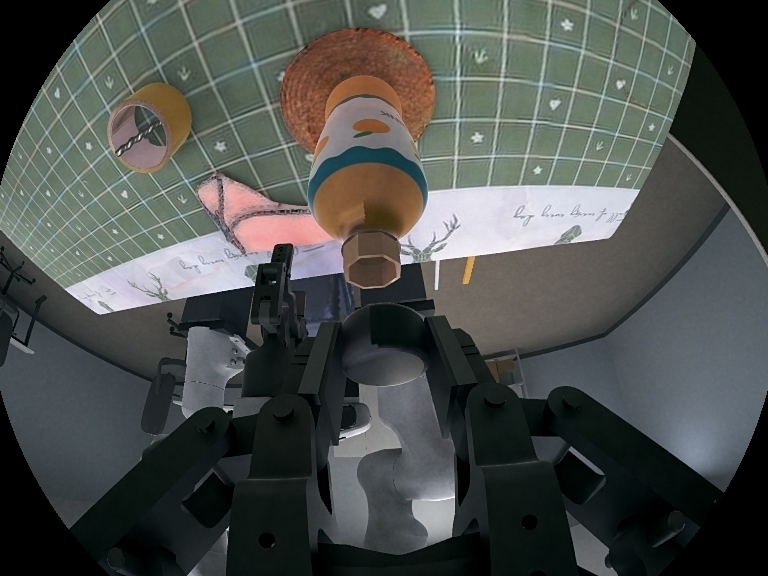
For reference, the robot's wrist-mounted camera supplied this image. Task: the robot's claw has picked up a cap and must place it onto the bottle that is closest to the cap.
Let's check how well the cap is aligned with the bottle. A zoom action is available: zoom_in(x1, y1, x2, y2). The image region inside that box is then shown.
zoom_in(300, 210, 470, 380)
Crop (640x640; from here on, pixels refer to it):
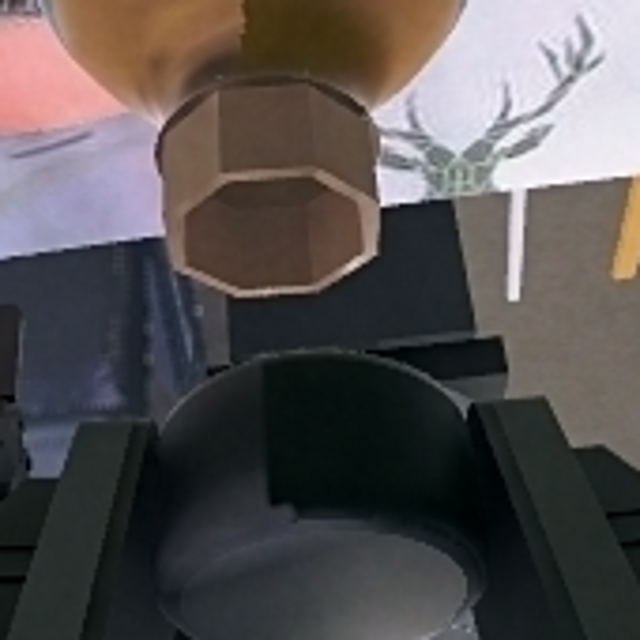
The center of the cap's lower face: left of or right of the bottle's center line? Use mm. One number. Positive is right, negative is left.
2.6
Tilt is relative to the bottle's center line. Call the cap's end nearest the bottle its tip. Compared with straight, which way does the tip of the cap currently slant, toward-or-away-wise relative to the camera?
Away from the camera
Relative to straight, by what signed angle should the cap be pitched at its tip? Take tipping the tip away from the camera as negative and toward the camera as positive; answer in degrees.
+13°
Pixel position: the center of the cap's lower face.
(312, 441)
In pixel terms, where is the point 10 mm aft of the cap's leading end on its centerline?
(318, 530)
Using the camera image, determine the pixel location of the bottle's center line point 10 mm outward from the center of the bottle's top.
(277, 317)
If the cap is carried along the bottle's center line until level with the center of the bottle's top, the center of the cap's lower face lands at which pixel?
(295, 235)
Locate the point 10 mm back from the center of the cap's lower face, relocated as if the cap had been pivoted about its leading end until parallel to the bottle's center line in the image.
(320, 540)
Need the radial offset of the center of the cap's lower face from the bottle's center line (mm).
2.6
